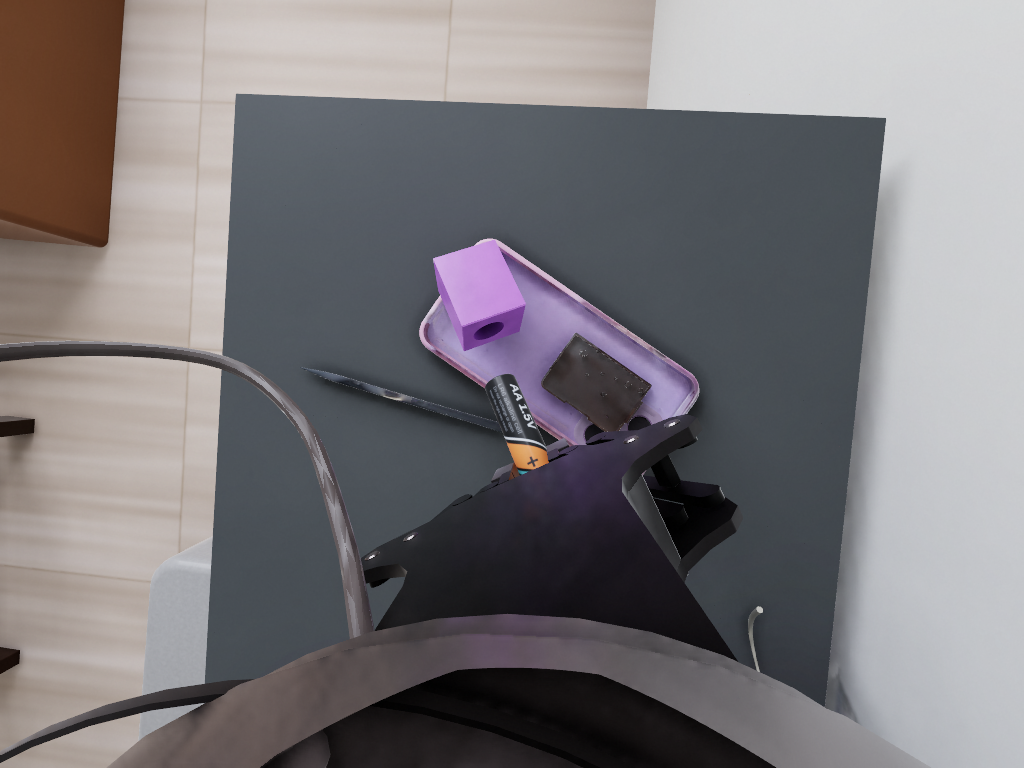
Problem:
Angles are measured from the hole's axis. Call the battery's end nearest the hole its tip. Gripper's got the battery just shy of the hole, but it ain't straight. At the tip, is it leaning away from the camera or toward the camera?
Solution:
Away
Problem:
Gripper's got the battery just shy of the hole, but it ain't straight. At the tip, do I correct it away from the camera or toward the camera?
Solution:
Toward
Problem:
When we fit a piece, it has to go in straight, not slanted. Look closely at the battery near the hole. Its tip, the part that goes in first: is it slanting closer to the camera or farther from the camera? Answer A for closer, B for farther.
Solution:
B
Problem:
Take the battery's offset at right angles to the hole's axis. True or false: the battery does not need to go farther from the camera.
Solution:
False
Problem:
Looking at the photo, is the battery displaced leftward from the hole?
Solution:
Yes
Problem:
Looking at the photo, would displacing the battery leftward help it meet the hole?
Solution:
No
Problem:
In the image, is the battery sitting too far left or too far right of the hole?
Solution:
Left
